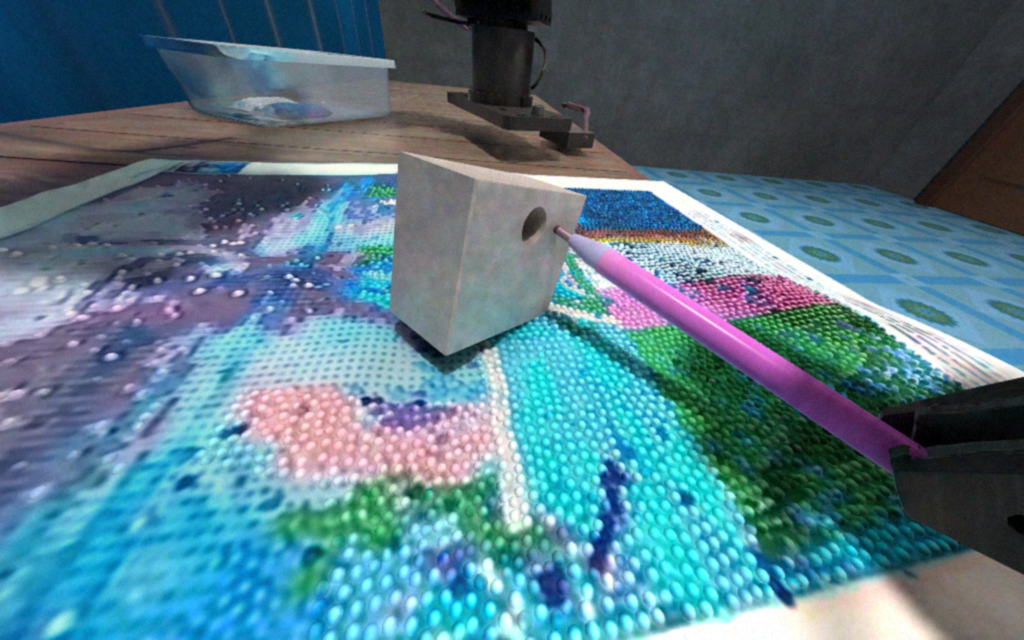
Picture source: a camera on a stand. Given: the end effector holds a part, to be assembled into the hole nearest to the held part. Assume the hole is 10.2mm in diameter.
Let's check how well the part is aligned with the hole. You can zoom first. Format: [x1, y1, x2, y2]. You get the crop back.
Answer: [480, 140, 670, 330]
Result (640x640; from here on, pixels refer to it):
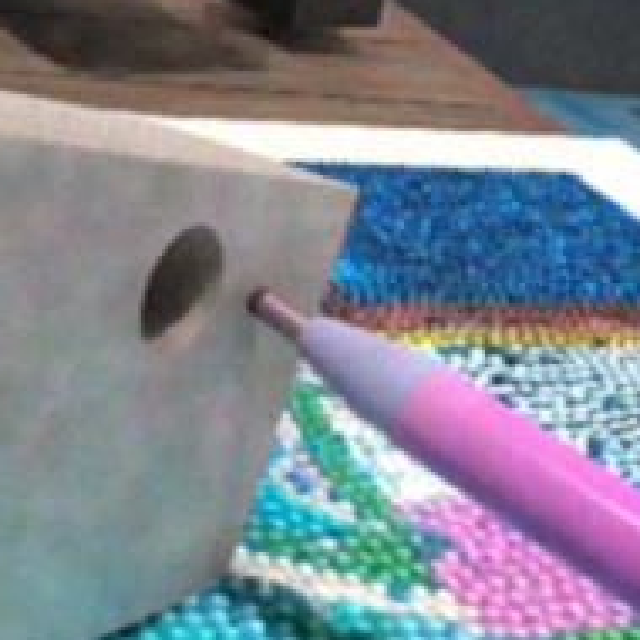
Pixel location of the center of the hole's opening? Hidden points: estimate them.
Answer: [183, 293]
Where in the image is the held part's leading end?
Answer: [254, 297]
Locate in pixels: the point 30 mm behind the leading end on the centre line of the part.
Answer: [562, 501]
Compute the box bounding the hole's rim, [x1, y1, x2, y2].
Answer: [140, 225, 223, 356]
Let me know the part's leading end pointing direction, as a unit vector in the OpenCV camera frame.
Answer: [-0.72, -0.61, 0.34]
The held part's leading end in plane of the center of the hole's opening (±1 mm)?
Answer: yes
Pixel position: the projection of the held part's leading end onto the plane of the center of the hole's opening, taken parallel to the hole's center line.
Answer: [249, 296]
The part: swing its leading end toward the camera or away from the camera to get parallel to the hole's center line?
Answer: away
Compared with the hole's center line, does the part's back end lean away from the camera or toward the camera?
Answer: away
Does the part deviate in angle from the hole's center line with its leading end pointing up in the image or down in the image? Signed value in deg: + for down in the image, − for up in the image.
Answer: -10
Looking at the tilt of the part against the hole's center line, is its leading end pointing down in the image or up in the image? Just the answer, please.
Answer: up
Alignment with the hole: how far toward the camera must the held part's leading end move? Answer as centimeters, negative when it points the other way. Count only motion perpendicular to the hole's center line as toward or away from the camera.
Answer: 1.01
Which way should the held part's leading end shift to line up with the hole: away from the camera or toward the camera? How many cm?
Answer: toward, 1.01 cm
